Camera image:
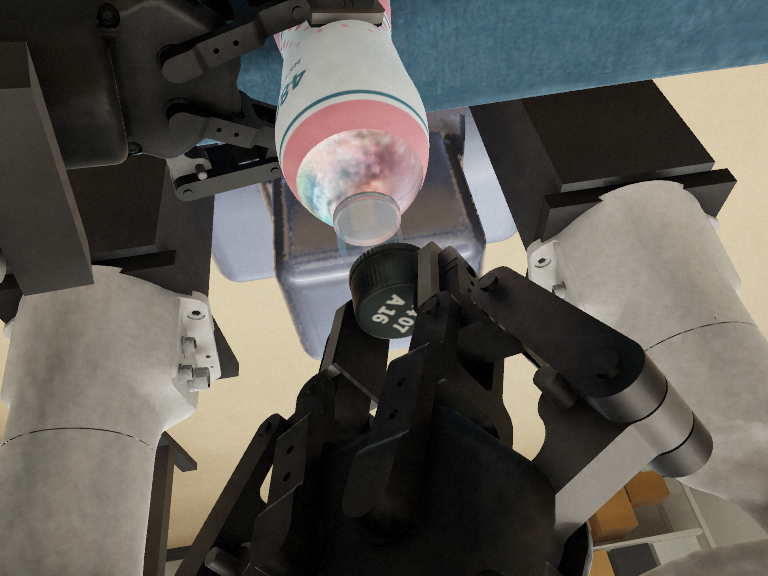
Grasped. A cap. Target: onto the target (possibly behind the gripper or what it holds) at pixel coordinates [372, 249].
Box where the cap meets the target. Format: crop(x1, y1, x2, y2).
crop(300, 200, 460, 360)
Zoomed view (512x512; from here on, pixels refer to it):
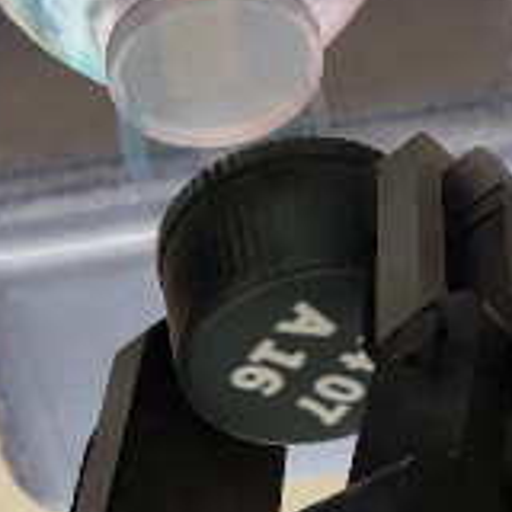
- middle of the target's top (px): [231, 158]
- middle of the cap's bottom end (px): [292, 238]
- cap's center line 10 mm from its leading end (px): [306, 302]
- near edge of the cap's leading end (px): [274, 137]
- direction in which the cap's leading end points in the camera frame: [-0.15, -0.72, 0.68]
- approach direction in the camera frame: [-0.14, -0.79, 0.60]
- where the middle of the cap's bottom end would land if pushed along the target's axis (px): [274, 147]
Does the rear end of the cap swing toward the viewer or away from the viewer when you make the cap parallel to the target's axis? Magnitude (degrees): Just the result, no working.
6.1° away
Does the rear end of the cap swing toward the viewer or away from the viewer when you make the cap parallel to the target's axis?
away
